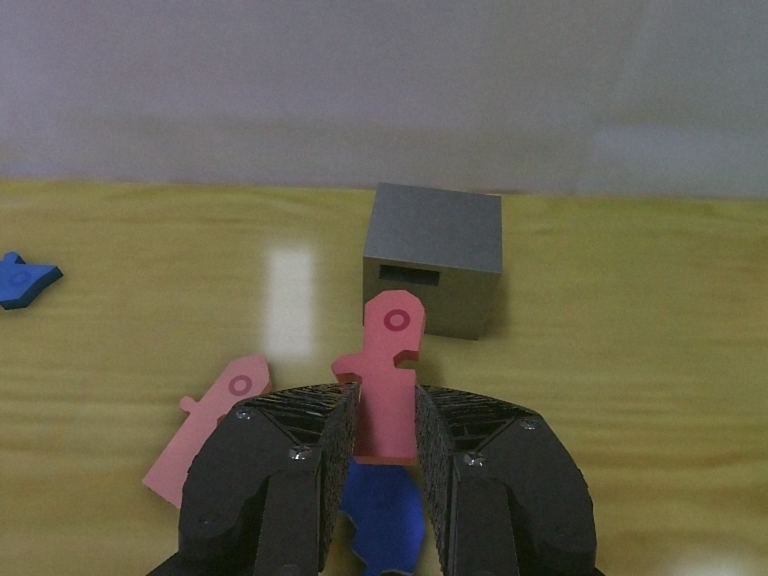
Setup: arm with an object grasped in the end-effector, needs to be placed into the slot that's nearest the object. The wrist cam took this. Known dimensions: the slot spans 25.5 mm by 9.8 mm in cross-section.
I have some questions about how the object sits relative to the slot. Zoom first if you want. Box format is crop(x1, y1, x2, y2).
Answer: crop(270, 210, 580, 520)
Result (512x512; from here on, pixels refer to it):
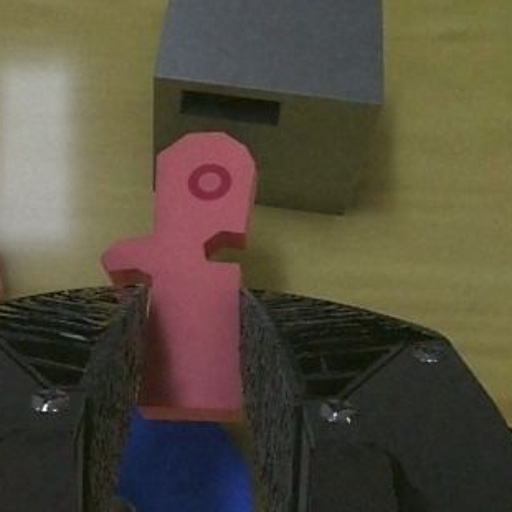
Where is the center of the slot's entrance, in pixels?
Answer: (229, 108)
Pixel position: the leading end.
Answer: (208, 141)
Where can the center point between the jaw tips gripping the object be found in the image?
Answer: (192, 311)
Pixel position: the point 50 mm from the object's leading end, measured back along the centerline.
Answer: (193, 337)
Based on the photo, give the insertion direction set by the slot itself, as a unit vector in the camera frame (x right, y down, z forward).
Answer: [0.13, -0.78, 0.61]
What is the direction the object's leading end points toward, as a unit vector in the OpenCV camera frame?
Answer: [0.07, -0.79, 0.60]
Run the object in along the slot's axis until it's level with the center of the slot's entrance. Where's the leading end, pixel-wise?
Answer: (214, 98)
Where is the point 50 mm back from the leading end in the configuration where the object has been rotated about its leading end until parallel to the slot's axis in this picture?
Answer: (179, 335)
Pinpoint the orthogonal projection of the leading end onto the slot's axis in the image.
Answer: (224, 150)
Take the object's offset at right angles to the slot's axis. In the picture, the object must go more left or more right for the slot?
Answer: More right
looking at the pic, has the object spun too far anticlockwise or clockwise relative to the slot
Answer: anticlockwise
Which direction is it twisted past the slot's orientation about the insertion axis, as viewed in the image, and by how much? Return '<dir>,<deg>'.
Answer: counterclockwise,9
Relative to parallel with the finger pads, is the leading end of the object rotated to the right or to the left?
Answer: Right
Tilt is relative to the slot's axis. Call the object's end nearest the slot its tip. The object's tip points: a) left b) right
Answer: a
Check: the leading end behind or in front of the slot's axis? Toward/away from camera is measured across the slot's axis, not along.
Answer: In front
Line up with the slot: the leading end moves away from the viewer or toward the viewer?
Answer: Away
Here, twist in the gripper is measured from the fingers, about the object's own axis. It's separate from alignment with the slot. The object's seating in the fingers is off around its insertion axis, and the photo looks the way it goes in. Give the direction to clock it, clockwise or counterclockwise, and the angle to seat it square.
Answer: clockwise, 8°
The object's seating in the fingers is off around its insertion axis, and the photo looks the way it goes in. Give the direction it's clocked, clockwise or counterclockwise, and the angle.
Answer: counterclockwise, 8°
